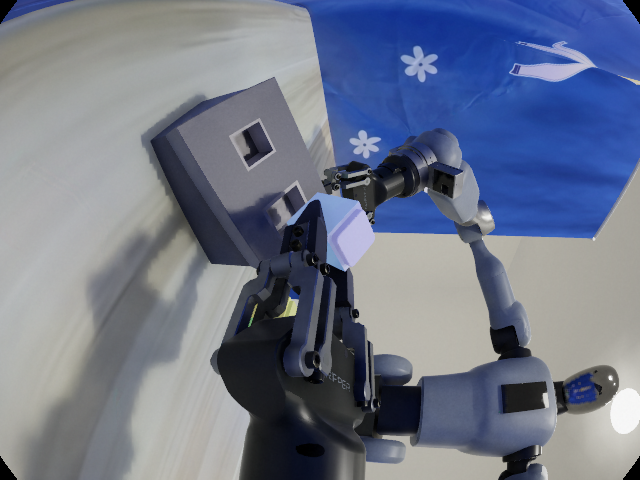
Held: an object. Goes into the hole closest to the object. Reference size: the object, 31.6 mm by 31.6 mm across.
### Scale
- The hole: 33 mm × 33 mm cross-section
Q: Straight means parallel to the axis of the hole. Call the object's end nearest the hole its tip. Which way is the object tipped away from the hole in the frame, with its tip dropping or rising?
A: rising
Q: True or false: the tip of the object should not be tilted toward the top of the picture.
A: True
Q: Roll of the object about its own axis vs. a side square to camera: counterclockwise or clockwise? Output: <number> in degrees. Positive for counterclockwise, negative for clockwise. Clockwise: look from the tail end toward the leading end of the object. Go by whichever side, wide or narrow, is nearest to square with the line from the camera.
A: -32.1
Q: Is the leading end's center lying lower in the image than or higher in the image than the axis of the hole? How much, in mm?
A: lower, 3.4 mm
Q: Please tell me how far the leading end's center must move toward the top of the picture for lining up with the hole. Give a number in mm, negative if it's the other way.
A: 3.4
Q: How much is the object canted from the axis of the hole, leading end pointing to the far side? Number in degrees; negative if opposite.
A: 3.2
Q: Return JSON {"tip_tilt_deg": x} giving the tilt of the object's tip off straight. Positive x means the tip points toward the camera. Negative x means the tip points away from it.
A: {"tip_tilt_deg": -3.2}
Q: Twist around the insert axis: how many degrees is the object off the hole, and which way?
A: 5.3°, counterclockwise
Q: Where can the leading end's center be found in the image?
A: x=312, y=223
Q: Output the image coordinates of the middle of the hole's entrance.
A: x=290, y=214
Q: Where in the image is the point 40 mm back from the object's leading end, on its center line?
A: x=354, y=238
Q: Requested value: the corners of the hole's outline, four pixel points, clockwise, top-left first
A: x=265, y=210, x=296, y=184, x=312, y=218, x=285, y=245
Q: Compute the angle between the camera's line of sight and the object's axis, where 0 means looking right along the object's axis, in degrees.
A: 41.4 deg
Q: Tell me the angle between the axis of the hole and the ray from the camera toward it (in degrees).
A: 39.4 deg
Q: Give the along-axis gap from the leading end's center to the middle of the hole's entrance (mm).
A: 22.6 mm
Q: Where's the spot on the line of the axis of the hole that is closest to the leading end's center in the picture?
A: x=311, y=218
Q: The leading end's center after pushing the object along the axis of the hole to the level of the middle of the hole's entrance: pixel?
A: x=292, y=219
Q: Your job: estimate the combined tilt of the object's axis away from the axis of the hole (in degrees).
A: 6.4 deg
